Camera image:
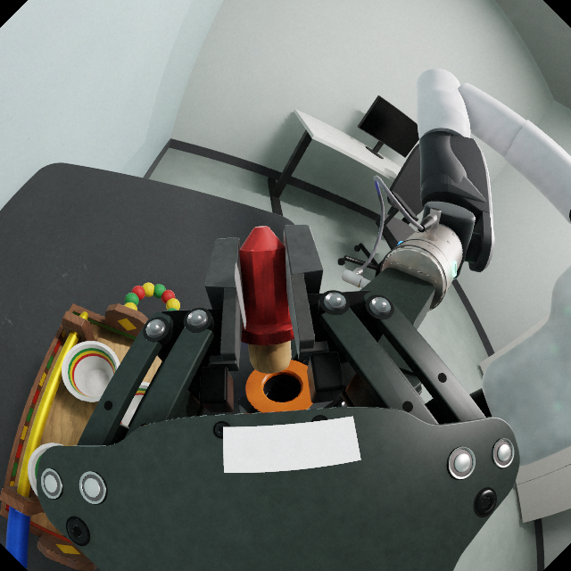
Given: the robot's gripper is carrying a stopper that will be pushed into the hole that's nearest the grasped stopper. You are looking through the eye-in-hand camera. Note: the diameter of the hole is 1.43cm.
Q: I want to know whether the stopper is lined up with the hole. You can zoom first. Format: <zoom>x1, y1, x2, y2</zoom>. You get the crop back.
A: <zoom>160, 240, 390, 470</zoom>
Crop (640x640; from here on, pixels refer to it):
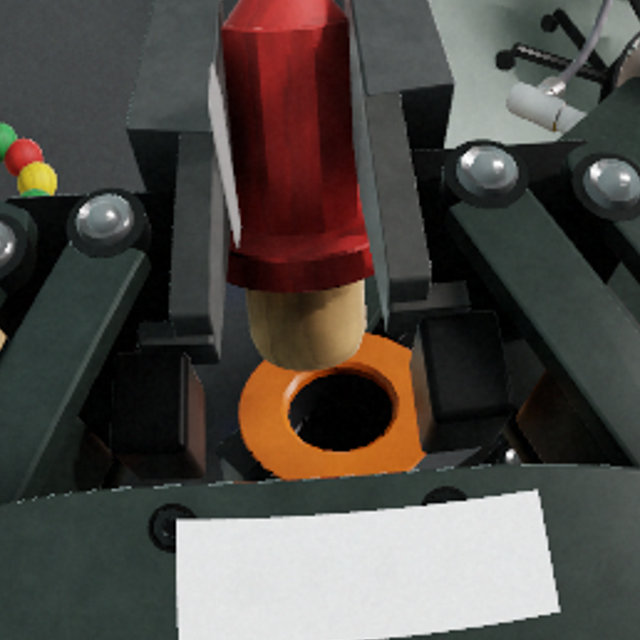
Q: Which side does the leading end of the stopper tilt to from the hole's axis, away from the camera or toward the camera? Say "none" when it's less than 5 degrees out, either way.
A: Toward
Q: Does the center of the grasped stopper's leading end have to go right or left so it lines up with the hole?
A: Right
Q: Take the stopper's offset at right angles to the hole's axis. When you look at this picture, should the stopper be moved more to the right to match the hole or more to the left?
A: right
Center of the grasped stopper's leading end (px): [309, 343]
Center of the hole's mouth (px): [339, 404]
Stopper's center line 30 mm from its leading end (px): [291, 107]
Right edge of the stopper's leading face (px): [363, 339]
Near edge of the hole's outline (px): [345, 450]
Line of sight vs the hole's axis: 36.5 degrees
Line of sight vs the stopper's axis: 56.3 degrees
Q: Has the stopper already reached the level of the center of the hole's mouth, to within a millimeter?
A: No
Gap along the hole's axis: 13.3 mm
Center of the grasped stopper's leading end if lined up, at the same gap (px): [334, 341]
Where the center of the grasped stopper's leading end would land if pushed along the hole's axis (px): [317, 406]
